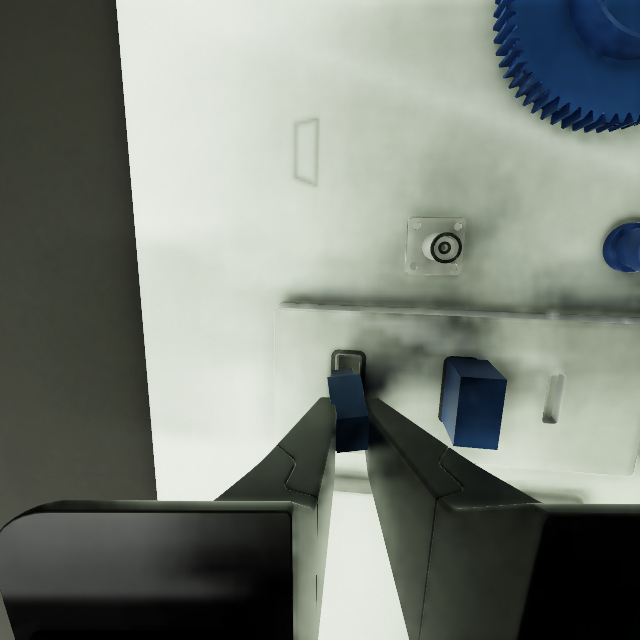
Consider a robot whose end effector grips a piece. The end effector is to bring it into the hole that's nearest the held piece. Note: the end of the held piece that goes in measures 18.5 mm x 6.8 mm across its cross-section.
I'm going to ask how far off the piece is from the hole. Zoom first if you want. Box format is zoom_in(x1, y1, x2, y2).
zoom_in(270, 340, 400, 470)
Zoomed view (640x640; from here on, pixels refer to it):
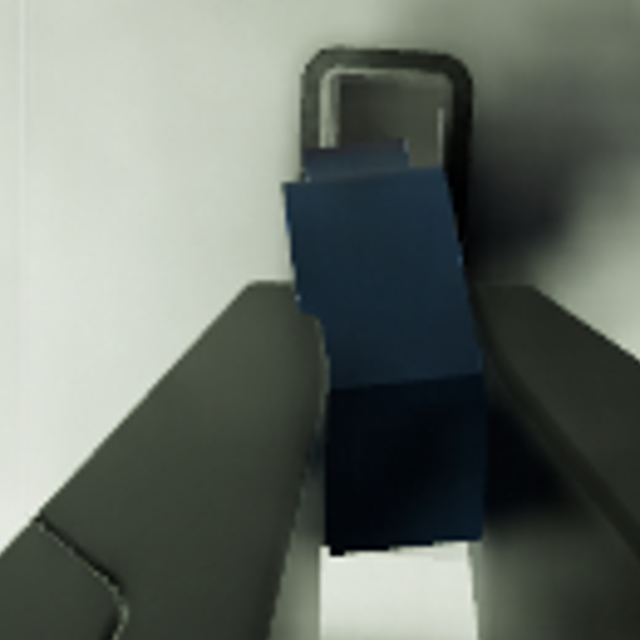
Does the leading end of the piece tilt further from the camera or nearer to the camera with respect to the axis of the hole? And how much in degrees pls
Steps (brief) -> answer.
If it were straight, the piece would be seen about 24° from end-on
It's seen about 23° from end-on
Its rear end leans 24 - 23 = 1° nearer to the camera, so its leading end points further from the camera
=> Further, 1°
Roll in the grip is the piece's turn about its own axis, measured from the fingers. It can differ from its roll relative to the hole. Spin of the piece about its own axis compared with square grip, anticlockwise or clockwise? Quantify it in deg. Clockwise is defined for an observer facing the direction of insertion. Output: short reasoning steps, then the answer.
Across its leading end, its midline runs from (317, 279) to (418, 267)
Square in the fingers, that would run from (317, 273) to (418, 273)
So it's rolled about 7° anticlockwise
=> Anticlockwise, 7°
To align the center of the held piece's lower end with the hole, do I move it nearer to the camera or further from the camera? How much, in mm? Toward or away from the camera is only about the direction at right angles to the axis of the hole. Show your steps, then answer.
Leading end at (367, 273), hole at (381, 216)
Gap along the axis ≈ 1.0 mm
Pushed straight in, it lands at (368, 267)
Its miss has a component of 52.3 px further from the camera
Scale that way ≈ 13.94 px/mm
Offset = 52.3 / 13.94 = 3.8 mm
=> Nearer, 3.8 mm
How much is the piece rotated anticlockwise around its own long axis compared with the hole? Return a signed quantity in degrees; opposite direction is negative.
8
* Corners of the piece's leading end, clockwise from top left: (301, 148), (404, 136), (431, 394), (332, 406)
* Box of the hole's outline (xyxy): [319, 73, 445, 354]
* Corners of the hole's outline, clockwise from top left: (329, 73), (445, 79), (431, 354), (319, 346)
